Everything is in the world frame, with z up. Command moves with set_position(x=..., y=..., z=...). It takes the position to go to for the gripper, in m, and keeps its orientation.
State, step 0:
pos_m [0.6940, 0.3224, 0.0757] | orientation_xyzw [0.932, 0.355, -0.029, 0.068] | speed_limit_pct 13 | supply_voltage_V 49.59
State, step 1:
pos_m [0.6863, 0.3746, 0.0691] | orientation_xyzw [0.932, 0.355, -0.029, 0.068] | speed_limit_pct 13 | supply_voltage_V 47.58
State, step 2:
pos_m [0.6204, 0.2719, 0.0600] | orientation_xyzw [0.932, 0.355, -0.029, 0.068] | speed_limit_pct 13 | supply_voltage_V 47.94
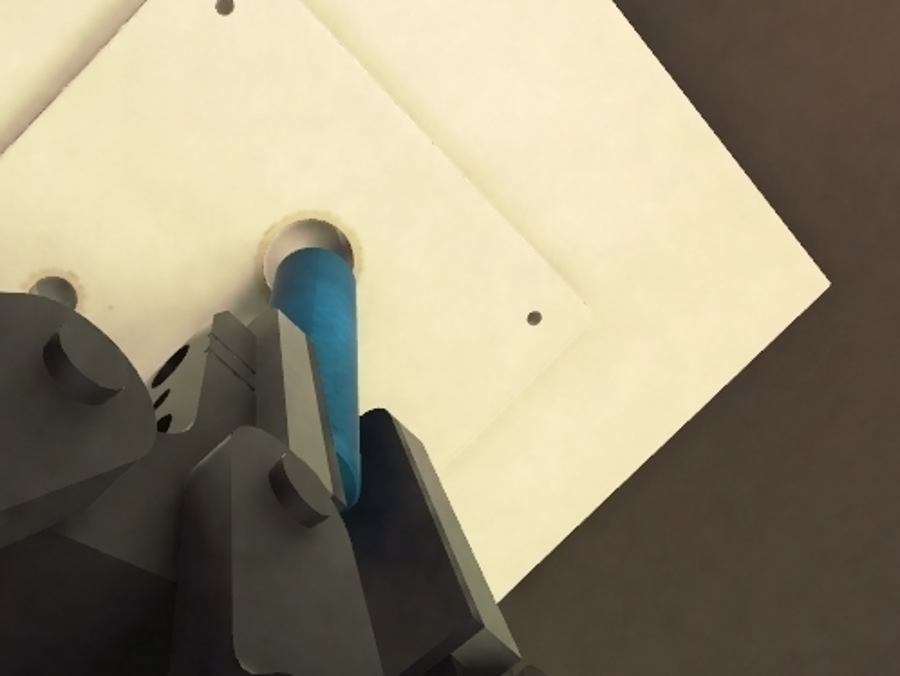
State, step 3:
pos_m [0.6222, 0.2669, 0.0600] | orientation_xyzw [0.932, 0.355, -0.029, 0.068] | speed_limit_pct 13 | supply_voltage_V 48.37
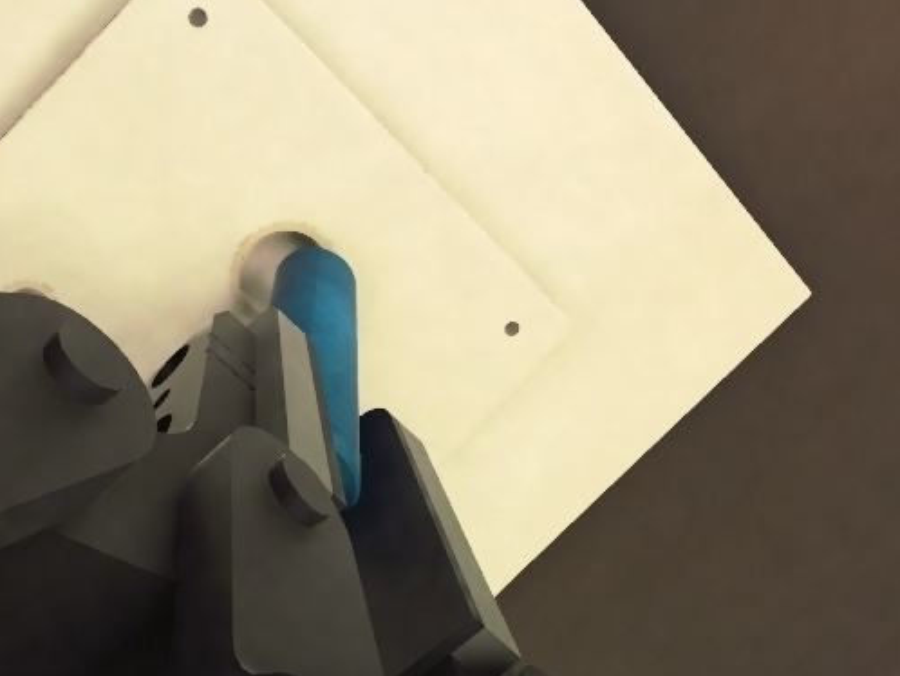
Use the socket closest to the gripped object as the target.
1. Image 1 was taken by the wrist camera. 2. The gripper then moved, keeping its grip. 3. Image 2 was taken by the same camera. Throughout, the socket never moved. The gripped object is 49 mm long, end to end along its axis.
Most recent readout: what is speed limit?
13%
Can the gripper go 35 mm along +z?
set_position(x=0.6222, y=0.2669, z=0.0950)
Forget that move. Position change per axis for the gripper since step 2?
[0.0018, -0.0050, 0.0000]
